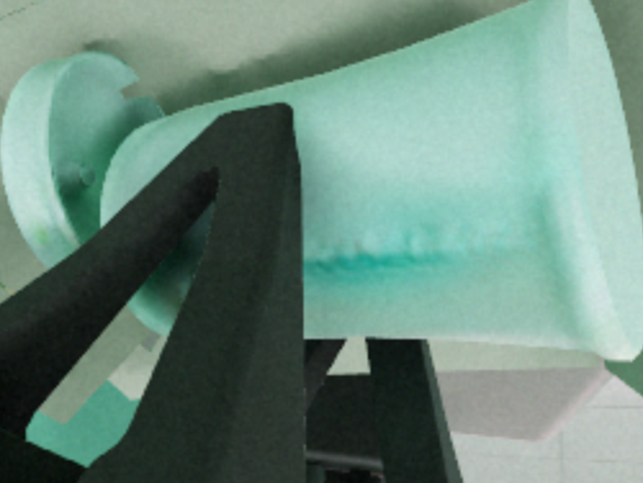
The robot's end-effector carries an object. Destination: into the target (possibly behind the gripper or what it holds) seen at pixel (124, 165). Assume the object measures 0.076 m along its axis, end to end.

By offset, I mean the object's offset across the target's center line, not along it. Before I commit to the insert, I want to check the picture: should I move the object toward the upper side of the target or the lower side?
Move it toward the upper side in the picture.
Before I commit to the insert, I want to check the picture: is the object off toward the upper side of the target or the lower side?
It's off toward the lower side in the picture.
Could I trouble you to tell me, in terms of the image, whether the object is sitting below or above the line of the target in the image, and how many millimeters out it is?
Below, 16 mm
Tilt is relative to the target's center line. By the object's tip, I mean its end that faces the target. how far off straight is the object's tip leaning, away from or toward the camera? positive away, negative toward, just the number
+12°
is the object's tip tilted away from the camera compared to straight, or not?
yes
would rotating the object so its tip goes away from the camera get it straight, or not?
no
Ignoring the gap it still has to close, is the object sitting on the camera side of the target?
No
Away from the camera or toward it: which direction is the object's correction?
Toward the camera.
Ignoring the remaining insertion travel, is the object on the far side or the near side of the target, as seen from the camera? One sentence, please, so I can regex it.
It is on the far side.
